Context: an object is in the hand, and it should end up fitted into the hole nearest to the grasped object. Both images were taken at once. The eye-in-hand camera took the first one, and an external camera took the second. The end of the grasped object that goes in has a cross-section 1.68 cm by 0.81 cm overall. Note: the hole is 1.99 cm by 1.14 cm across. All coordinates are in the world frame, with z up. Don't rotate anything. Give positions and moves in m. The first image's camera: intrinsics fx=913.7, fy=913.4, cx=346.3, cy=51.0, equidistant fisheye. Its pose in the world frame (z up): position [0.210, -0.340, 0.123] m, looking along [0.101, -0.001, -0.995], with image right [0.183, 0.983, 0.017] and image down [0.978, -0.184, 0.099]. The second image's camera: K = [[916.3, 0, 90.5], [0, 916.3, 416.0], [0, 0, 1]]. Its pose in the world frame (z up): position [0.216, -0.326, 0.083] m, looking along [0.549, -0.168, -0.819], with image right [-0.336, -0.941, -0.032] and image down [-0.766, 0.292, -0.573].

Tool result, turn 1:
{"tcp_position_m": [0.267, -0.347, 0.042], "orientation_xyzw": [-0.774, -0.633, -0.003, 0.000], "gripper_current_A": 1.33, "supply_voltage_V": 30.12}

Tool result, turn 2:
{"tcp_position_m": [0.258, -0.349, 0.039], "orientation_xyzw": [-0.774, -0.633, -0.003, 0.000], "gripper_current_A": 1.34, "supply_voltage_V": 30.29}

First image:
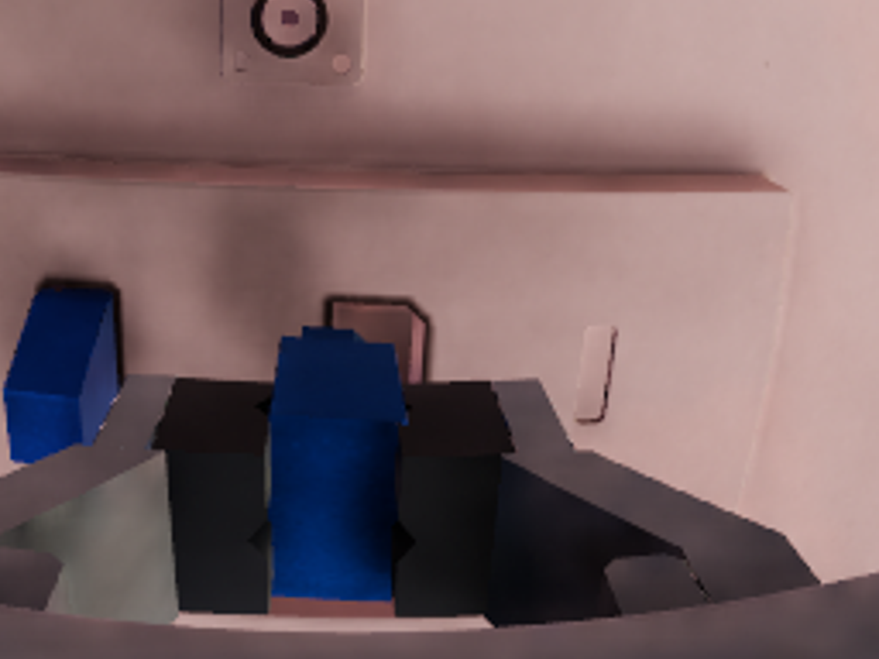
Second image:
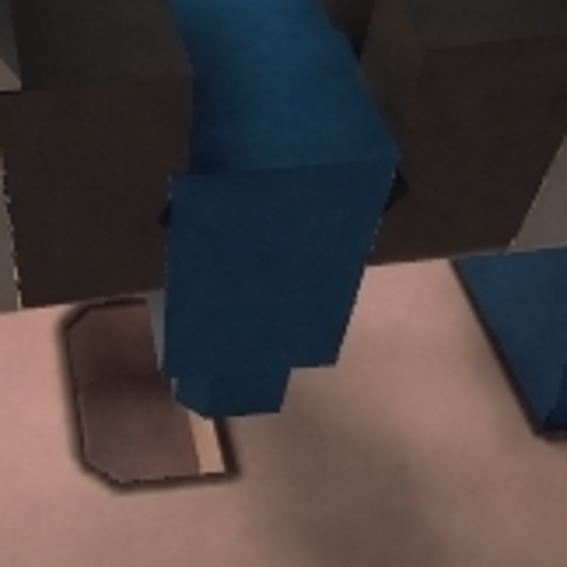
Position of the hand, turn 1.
[0.267, -0.347, 0.042]
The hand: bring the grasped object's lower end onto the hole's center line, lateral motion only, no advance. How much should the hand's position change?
[0.003, 0.005, 0.000]
